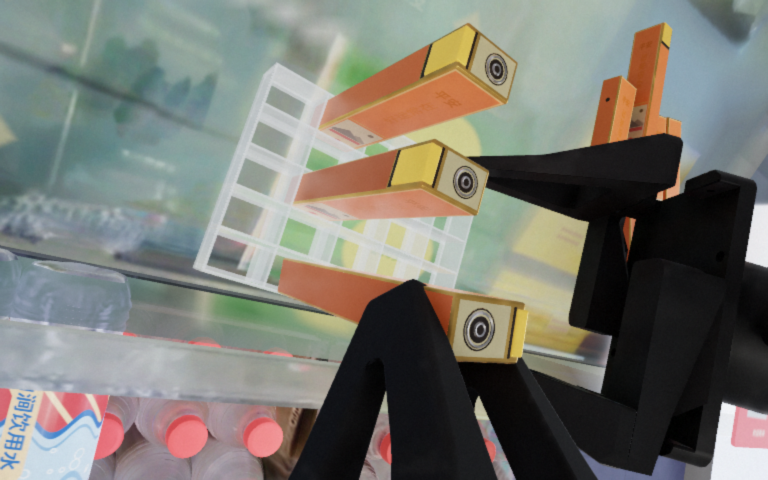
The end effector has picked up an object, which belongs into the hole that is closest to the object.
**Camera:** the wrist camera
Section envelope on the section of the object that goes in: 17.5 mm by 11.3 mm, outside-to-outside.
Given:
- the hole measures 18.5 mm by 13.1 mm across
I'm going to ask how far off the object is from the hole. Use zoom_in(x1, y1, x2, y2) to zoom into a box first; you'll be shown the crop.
zoom_in(220, 220, 380, 380)
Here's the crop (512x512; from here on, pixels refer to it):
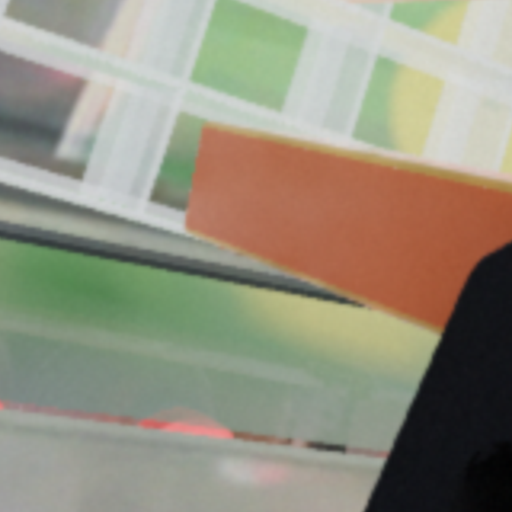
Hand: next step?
Twist the object 9° clockwise, as seen from its tail end. Then guide it straight in.
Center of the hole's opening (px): (247, 177)
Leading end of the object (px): (273, 187)
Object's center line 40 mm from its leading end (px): (474, 244)
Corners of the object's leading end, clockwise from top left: (200, 118), (360, 144), (341, 251), (180, 232)
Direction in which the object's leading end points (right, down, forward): [-0.53, -0.04, 0.84]
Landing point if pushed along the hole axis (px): (247, 181)
